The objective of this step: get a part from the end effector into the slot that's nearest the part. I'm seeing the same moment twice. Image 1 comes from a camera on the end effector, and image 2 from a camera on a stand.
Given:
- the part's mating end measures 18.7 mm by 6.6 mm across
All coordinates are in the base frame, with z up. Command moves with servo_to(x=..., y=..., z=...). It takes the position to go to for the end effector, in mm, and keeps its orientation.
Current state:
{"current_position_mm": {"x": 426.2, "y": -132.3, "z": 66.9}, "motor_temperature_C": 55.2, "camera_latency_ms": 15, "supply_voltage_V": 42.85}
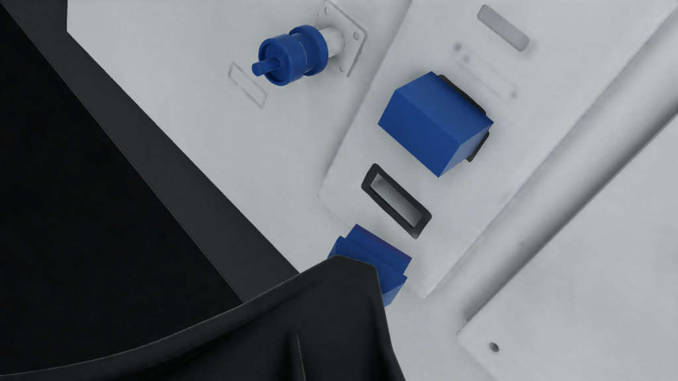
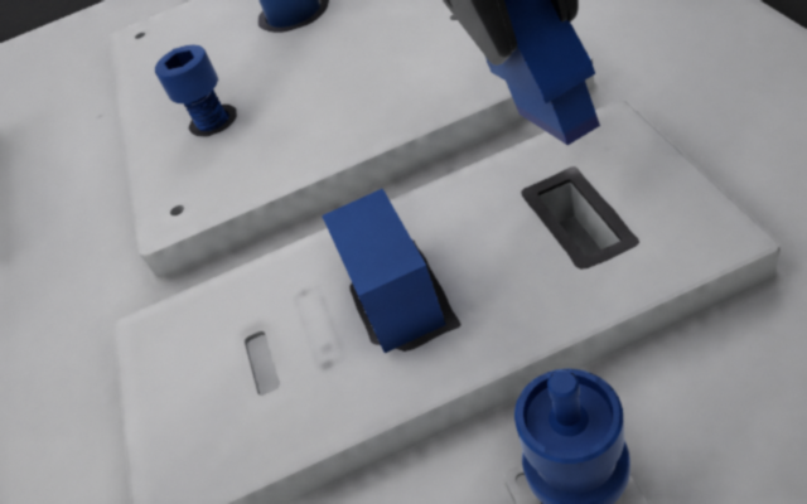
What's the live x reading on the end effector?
426.2
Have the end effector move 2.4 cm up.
servo_to(x=426.2, y=-132.3, z=90.9)
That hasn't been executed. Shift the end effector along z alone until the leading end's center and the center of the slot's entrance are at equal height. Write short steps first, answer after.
Now at {"x": 426.2, "y": -132.3, "z": 66.9}
Move by {"x": 0.0, "y": 0.0, "z": -16.6}
x: 426.2 + 0.0 = 426.2
y: -132.3 + 0.0 = -132.3
z: 66.9 - 16.6 = 50.3
So: servo_to(x=426.2, y=-132.3, z=50.3)
